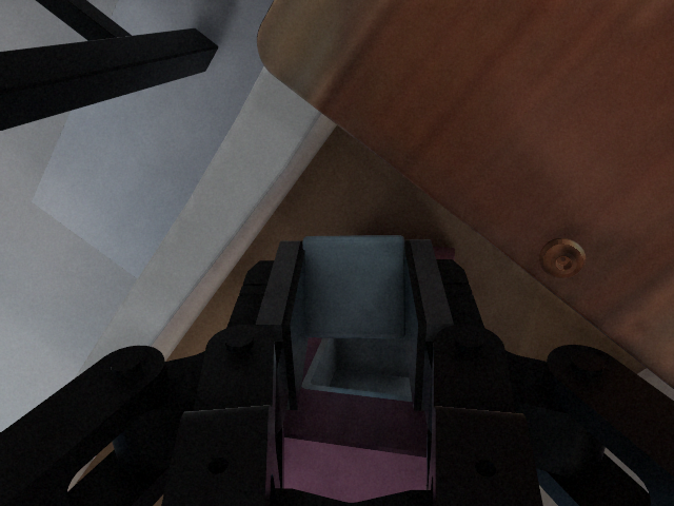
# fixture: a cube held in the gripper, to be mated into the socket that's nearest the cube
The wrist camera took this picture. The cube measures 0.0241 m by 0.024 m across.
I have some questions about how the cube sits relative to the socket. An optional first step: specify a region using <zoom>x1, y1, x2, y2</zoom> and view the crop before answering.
<zoom>230, 200, 520, 490</zoom>
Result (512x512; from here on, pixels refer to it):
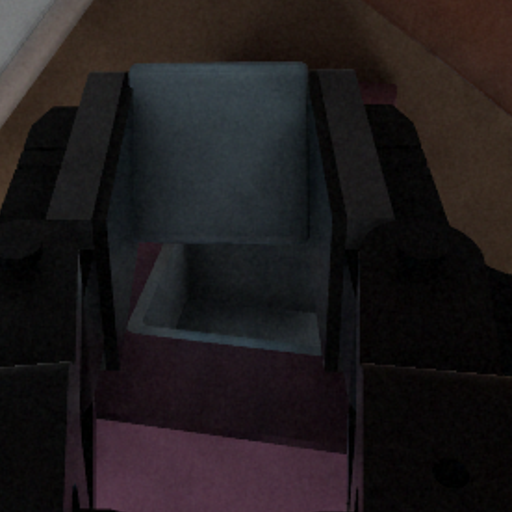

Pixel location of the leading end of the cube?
(225, 230)

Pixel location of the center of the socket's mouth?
(246, 280)

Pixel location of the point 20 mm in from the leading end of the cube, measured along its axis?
(224, 91)

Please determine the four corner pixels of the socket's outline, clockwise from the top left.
(183, 225), (340, 240), (323, 347), (140, 325)

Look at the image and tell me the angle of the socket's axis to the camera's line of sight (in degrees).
54°

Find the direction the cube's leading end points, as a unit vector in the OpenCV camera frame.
[0.01, 1.00, 0.02]

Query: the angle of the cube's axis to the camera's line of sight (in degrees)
80°

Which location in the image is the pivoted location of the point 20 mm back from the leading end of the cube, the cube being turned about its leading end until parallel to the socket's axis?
(221, 105)

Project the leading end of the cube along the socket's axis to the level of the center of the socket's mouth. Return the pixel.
(226, 278)

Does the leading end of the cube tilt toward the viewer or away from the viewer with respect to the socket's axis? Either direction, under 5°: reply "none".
Toward

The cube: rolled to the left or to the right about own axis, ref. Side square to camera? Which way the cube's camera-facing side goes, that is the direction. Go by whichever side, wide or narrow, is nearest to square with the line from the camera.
Left

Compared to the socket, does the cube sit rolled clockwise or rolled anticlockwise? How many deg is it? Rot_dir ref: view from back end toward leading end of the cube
Anticlockwise, 7°

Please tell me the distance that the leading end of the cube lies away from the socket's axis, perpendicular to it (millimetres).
3 mm
